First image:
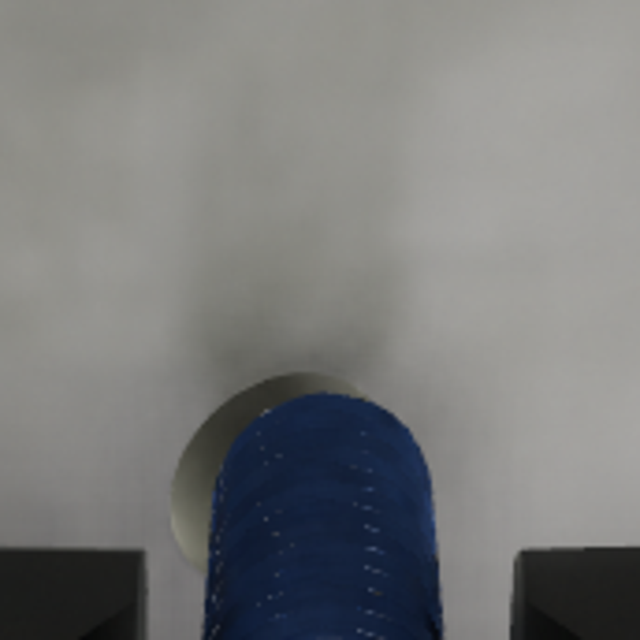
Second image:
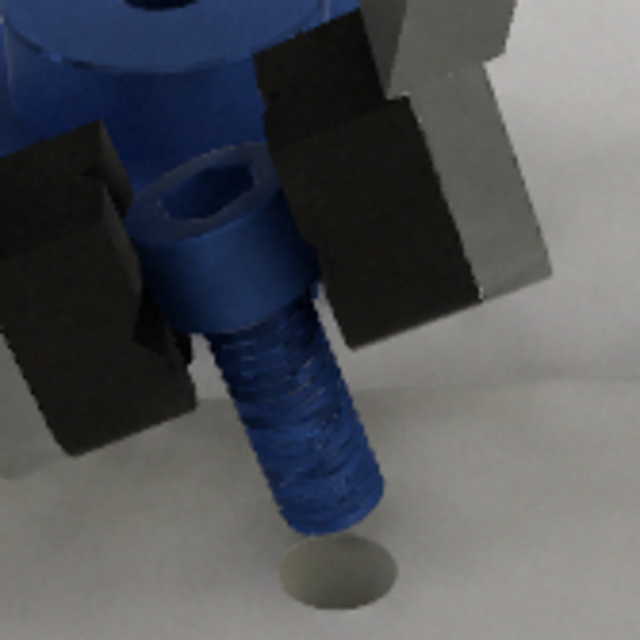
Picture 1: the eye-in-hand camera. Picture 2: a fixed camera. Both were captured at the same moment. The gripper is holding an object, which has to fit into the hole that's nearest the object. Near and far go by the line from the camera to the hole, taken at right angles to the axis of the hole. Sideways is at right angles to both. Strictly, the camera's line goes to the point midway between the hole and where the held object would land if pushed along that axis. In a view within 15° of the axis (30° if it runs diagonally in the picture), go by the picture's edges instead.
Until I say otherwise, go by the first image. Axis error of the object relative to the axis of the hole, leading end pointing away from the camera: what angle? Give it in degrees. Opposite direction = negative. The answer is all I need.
+14
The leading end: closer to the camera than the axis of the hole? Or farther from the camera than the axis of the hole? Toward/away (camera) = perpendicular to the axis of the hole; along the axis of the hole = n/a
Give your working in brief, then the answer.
The first image: leading end at (322, 492), hole at (283, 483)
The second image: leading end at (333, 501), hole at (337, 570)
Let g be the gap along the axis, d the offset away from the first image's camera, and s the offset to the right in the first image
s ≈ 1.2 mm
In the first image it looks 1.0 mm out along the axis: 0.62 g + 0.78 d - 0.01 s = 1.0
In the second image it looks 5.2 mm out along the axis: 0.76 g - 0.55 d + 0.34 s = 5.2
Solving: g = 4.6 mm, d = -2.4 mm
=> Closer
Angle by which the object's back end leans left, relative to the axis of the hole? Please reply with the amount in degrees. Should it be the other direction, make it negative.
+13
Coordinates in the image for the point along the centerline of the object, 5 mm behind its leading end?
(323, 566)
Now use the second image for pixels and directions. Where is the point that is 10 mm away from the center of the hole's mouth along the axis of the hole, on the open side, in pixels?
(337, 466)
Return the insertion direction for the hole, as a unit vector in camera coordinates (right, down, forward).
[0.11, 0.72, 0.68]
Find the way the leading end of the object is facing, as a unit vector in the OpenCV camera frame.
[0.41, 0.73, 0.54]
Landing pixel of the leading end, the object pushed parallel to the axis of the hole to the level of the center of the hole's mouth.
(334, 548)
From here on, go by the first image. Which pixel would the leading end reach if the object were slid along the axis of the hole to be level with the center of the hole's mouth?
(286, 421)
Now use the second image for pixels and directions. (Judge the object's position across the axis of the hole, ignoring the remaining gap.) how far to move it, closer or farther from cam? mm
closer, 2.6 mm
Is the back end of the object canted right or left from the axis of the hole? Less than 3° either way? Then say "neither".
Left
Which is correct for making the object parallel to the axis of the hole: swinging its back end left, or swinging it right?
Right
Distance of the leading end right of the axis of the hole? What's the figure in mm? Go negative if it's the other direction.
-0.2
